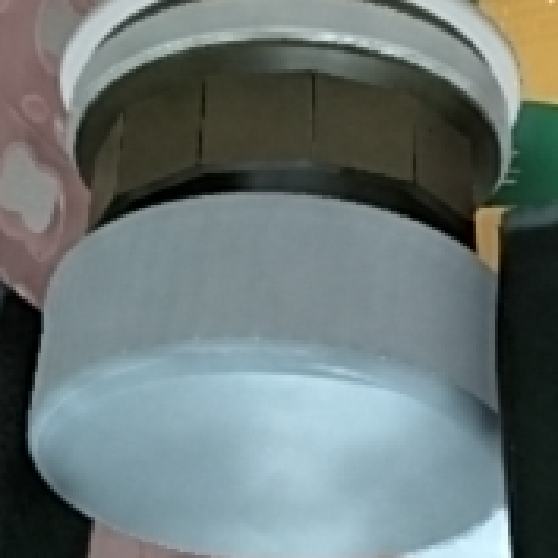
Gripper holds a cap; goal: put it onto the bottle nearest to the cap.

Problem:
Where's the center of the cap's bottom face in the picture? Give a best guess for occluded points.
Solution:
(282, 322)
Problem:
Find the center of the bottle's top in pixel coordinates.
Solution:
(284, 258)
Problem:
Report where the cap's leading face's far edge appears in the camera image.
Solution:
(278, 425)
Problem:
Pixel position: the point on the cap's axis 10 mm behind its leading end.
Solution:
(274, 440)
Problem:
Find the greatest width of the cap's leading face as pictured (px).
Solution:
471 px
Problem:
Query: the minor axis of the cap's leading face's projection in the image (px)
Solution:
234 px
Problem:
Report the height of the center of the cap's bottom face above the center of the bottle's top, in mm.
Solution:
5 mm
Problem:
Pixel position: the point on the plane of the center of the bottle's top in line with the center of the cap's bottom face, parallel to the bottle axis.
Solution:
(284, 267)
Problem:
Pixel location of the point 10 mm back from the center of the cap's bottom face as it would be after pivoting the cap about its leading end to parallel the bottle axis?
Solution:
(277, 445)
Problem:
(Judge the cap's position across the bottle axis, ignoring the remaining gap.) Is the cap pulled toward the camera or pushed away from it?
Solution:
pushed
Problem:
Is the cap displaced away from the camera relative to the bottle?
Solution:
Yes
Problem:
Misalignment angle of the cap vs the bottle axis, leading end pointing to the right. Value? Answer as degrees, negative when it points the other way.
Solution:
+2
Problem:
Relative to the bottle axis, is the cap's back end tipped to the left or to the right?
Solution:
left
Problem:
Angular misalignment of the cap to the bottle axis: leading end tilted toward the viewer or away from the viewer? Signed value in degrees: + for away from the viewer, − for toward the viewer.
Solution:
+5
